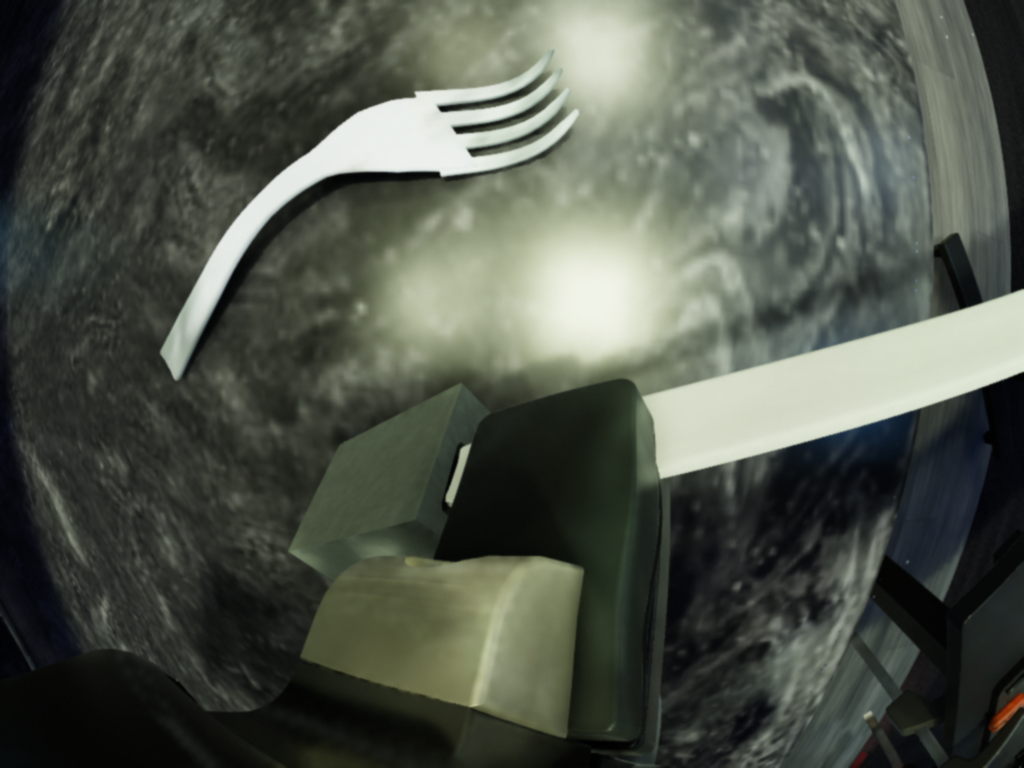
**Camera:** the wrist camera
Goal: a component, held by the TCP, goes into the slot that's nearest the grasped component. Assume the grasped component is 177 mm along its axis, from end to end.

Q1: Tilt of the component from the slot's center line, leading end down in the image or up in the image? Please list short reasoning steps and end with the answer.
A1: Leading end at [459, 478]
50 mm back along its center line: [836, 392]
If it were straight, that would be at [823, 336]
The difference has a component of 57.9 px down in the image
At about 9.44 px/mm, that's 57.9 / 9.44 = 6.1 mm
Its back end leans asin(6.1 / 50) = 7° that way, so its leading end points up in the image
So: up
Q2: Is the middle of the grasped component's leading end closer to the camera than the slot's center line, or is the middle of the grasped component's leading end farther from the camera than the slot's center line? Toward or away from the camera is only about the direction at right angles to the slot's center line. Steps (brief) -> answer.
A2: Leading end at [459, 478], slot at [459, 480]
Gap along the axis ≈ 5.4 mm
Pushed straight in, it lands at [433, 487]
Its miss has a component of 26.7 px closer to the camera
Scale that way ≈ 4.3 px/mm
Offset = 26.7 / 4.3 = 6.2 mm
So: closer
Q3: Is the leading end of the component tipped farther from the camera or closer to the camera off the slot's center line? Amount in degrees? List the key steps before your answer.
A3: If it were straight, the component would be seen about 50° from end-on
It's seen about 53° from end-on
Its back end leans 53 - 50 = 3° farther from the camera, so its leading end points closer to the camera
So: closer, 3 degrees
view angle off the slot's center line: 50 degrees
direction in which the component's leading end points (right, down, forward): [-0.85, 0.25, 0.46]
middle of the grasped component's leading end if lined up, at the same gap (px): [484, 471]
